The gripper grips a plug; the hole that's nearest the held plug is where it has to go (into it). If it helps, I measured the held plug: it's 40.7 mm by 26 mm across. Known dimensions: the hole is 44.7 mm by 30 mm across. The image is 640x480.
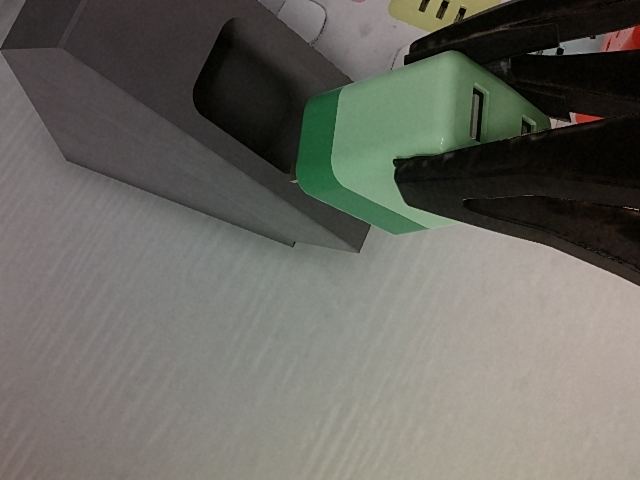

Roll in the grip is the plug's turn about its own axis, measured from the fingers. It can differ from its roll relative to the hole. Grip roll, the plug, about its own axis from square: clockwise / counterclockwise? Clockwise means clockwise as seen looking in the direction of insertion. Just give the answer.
counterclockwise
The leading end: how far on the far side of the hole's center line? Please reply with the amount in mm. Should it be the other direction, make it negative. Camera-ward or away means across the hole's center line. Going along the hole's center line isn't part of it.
-5.3
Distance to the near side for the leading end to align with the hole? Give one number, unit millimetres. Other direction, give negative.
-5.3
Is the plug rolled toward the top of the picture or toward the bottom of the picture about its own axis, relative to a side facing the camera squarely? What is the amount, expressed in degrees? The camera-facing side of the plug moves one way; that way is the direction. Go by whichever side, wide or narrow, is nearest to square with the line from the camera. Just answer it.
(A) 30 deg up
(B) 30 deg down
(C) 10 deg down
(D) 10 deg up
A
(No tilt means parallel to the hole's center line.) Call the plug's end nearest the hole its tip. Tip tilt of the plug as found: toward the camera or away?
As found, the tip is tilted 4° toward the camera.
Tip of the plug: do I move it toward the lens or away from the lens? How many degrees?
Away from the lens, 4°
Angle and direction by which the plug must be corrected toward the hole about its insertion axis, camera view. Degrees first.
8° clockwise
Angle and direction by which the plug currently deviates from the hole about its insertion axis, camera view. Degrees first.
8° counterclockwise
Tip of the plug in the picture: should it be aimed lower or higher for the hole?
higher
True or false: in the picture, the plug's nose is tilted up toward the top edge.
False
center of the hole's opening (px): (265, 97)
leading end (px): (309, 180)
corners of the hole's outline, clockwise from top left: (231, 7), (336, 92), (295, 181), (185, 103)
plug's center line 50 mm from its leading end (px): (462, 140)
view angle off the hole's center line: 38 deg
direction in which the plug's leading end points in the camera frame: [-0.70, 0.14, 0.70]
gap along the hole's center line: 27.8 mm
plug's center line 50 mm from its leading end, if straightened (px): (452, 197)
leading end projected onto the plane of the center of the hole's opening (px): (245, 172)
